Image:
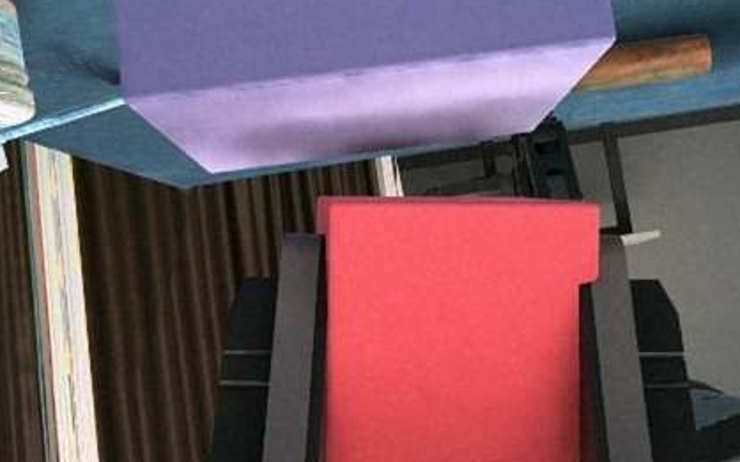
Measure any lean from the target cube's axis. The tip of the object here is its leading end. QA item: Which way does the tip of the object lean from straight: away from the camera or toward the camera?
The tip leans 7° toward the camera.
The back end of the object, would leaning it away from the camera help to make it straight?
No
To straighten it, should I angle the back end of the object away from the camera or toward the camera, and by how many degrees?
Toward the camera, 7 degrees
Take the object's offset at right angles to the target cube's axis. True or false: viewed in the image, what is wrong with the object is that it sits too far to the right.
True
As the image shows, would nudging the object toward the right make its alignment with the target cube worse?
Yes
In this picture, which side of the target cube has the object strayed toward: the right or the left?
It has strayed toward the right.
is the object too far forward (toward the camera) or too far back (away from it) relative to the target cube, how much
too far back, 19.9 mm
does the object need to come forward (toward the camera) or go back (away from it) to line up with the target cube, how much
forward, 19.9 mm
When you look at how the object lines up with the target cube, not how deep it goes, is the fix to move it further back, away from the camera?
No
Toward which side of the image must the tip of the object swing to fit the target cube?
Left
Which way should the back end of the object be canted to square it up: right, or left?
It should be canted right.
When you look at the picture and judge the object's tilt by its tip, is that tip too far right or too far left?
The tip is too far right.
